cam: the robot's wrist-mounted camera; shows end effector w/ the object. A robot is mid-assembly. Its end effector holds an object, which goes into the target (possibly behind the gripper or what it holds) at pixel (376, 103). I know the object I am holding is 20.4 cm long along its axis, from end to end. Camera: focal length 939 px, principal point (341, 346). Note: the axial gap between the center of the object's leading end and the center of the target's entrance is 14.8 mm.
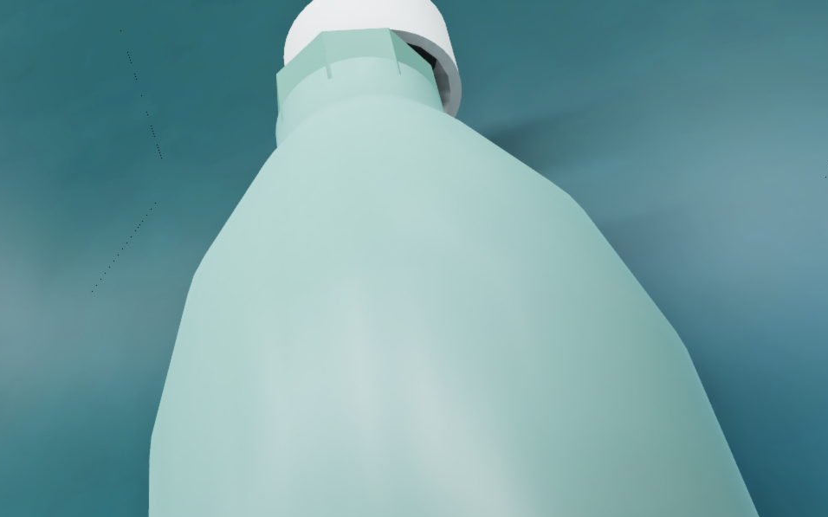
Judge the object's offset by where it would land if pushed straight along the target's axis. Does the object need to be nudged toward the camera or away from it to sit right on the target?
Away from it
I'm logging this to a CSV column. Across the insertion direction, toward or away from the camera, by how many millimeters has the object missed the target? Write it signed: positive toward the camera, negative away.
15.1
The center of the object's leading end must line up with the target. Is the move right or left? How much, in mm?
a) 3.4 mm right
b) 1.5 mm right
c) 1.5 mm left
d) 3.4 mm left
a
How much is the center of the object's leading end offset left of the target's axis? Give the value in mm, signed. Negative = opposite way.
3.4
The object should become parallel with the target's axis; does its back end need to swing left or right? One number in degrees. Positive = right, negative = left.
-0.9
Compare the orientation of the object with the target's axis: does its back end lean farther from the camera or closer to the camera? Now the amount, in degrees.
2.4° closer
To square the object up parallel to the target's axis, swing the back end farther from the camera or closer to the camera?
farther
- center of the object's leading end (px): (353, 96)
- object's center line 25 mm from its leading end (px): (375, 209)
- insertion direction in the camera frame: [-0.10, -0.81, 0.58]
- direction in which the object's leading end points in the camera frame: [-0.11, -0.78, 0.61]
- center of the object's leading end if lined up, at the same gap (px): (387, 162)
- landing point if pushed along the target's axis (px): (343, 36)
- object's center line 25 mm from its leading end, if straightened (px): (373, 215)
